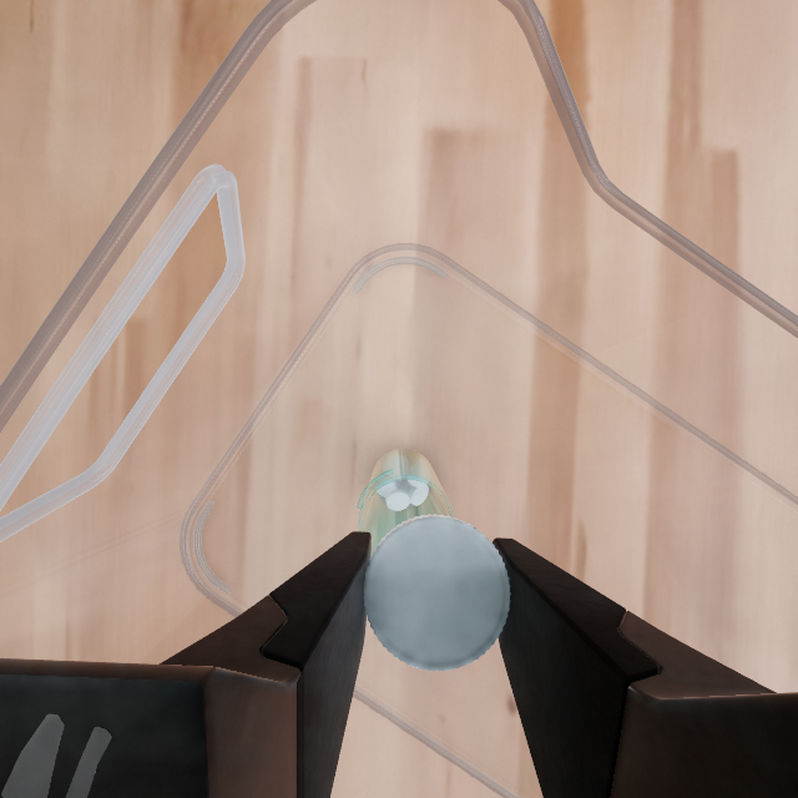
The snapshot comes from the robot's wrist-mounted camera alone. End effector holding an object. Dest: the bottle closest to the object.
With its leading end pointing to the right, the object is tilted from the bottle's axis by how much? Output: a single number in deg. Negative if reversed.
-2
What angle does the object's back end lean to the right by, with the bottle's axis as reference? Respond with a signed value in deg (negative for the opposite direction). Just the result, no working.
+2
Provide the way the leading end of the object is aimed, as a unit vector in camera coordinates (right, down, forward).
[-0.01, 0.18, 0.98]
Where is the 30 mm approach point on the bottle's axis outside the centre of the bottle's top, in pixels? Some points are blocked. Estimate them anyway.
(409, 568)
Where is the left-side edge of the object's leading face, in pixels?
(365, 595)
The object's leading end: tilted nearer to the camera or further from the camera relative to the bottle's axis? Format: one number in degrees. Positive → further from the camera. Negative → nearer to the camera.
+11
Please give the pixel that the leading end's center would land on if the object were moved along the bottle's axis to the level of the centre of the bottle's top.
(426, 546)
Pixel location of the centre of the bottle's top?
(406, 523)
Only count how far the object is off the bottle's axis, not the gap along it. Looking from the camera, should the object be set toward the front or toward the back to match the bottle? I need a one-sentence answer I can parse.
It should be set toward the front.
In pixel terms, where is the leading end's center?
(434, 585)
